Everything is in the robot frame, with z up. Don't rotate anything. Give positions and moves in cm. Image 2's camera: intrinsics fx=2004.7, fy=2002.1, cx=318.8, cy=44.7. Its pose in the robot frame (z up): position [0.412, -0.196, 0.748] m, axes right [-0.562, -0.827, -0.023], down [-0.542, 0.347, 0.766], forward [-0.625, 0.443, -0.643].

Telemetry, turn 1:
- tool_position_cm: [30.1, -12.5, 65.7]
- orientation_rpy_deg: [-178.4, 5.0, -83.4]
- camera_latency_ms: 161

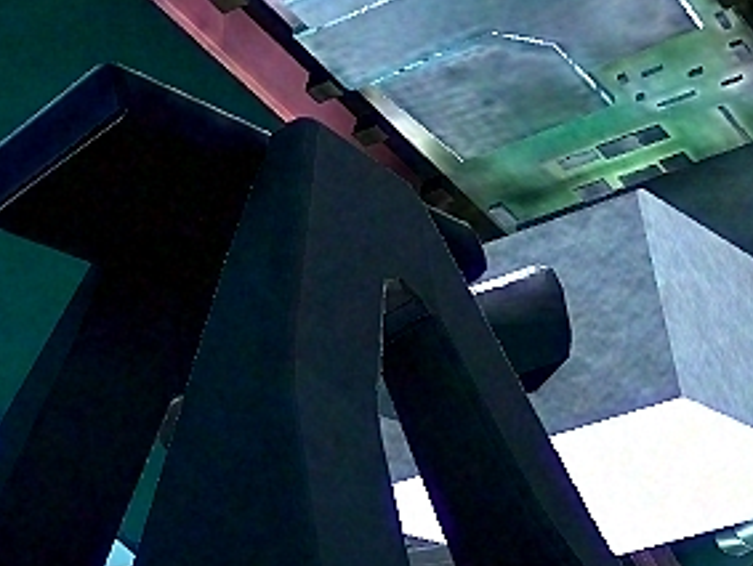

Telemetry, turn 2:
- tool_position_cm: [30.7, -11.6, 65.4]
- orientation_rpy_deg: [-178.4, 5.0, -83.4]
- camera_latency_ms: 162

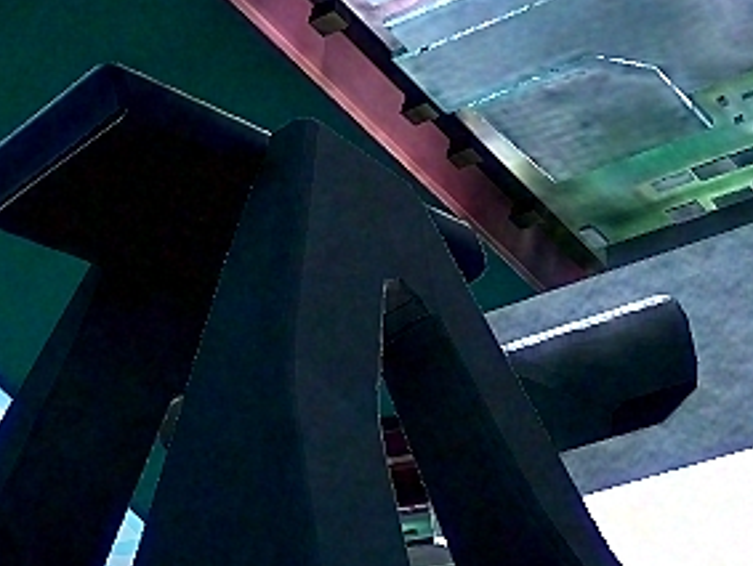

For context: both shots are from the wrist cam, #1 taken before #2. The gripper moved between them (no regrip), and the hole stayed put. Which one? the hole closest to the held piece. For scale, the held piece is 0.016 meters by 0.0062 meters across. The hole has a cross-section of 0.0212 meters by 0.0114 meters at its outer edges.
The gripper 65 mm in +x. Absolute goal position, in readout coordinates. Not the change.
[37.2, -11.6, 65.4]
